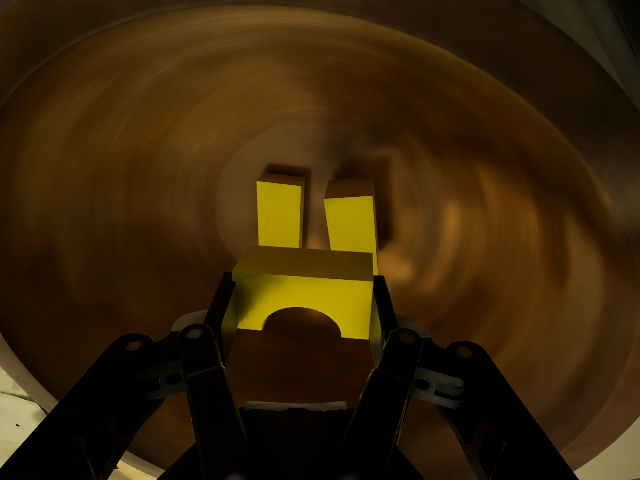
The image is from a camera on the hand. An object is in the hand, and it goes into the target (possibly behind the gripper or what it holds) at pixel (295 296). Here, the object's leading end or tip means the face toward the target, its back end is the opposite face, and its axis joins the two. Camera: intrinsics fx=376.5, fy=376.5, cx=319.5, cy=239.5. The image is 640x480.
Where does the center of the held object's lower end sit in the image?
[310, 274]
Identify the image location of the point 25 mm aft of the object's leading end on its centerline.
[302, 301]
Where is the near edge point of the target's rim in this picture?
[361, 36]
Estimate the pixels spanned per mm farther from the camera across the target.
1.4
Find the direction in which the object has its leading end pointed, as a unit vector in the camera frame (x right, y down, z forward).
[0.11, -0.38, 0.92]
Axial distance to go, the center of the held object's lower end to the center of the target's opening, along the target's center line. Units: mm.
3.9 mm
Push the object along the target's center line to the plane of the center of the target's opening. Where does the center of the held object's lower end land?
[311, 270]
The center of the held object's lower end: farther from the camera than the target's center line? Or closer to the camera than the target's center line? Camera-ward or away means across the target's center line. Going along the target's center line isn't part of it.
Closer
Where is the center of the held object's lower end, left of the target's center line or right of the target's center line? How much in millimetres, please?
Right, 4.3 mm
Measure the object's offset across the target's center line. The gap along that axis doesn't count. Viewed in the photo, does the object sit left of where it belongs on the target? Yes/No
No
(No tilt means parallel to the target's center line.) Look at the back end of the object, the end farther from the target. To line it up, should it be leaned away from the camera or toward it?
Away
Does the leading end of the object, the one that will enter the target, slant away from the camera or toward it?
away
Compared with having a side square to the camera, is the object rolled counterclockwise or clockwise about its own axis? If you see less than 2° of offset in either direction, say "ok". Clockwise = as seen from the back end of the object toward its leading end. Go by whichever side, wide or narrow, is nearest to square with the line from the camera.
Counterclockwise
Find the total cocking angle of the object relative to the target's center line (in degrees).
10°
